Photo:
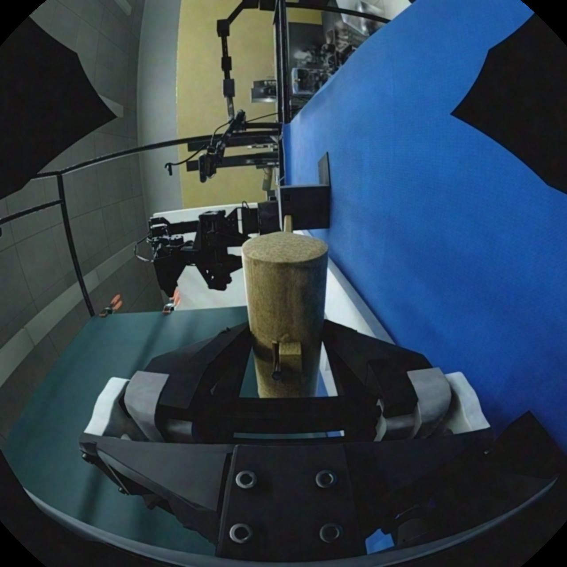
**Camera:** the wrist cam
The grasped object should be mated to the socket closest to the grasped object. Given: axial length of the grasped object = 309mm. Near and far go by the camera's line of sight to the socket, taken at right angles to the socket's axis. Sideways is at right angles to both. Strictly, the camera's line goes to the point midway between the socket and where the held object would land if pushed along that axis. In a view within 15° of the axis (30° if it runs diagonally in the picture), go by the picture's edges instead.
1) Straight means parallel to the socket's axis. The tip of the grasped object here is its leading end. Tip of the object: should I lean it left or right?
Left.
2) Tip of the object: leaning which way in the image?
Right
